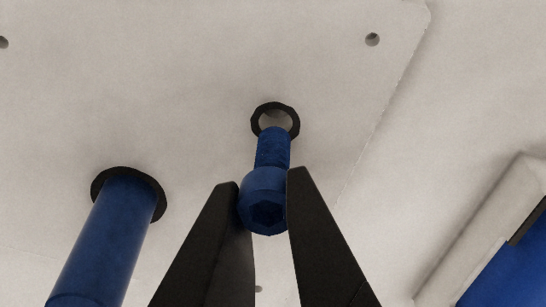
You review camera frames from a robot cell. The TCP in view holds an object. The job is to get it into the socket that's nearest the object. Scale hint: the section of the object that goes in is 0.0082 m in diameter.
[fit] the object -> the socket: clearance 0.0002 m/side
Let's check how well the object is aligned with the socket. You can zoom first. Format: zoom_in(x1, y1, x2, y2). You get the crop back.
zoom_in(190, 80, 340, 230)
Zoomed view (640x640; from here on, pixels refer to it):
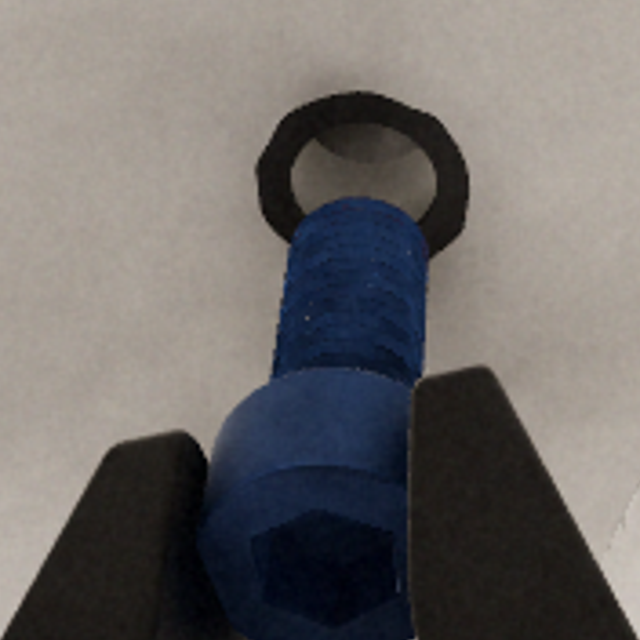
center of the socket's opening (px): [363, 186]
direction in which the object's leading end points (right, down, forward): [0.06, -0.56, 0.82]
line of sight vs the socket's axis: 31.8°
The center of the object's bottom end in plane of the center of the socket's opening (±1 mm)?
no
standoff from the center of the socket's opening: 5 mm
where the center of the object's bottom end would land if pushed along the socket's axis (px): [362, 208]
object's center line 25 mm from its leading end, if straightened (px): [336, 527]
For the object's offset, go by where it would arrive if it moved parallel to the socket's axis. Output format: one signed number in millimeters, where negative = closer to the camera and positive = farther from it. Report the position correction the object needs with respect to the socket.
-2
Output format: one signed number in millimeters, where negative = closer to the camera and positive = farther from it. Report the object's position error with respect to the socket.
2
